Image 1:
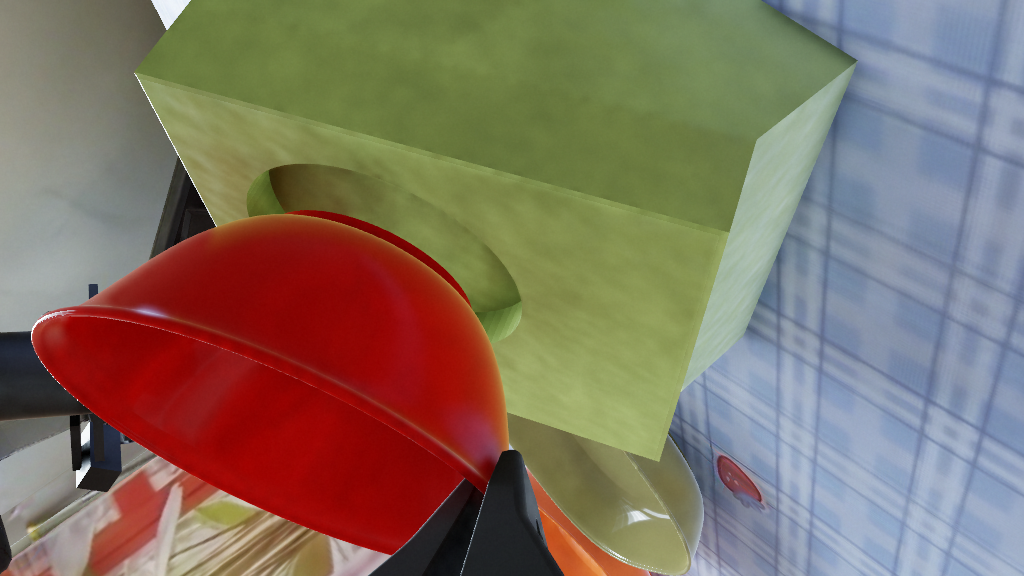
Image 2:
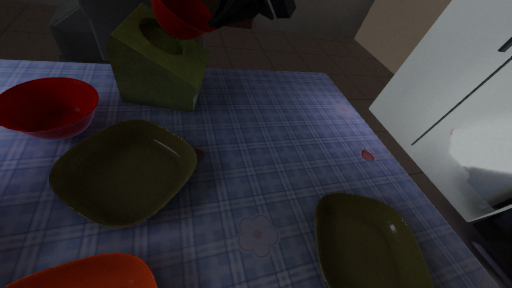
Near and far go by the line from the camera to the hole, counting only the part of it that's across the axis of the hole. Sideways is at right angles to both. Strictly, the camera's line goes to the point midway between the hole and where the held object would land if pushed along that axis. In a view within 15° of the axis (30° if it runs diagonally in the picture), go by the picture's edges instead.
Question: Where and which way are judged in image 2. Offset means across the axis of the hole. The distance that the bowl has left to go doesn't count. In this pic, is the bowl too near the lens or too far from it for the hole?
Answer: Too far
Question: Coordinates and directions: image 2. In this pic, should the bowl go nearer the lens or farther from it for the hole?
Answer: Nearer
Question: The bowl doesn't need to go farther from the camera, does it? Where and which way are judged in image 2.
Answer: No, it doesn't.
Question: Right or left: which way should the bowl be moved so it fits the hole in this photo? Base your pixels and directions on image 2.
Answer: left
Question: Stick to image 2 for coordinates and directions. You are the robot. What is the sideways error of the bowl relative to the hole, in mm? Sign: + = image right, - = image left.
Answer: +6.1 mm
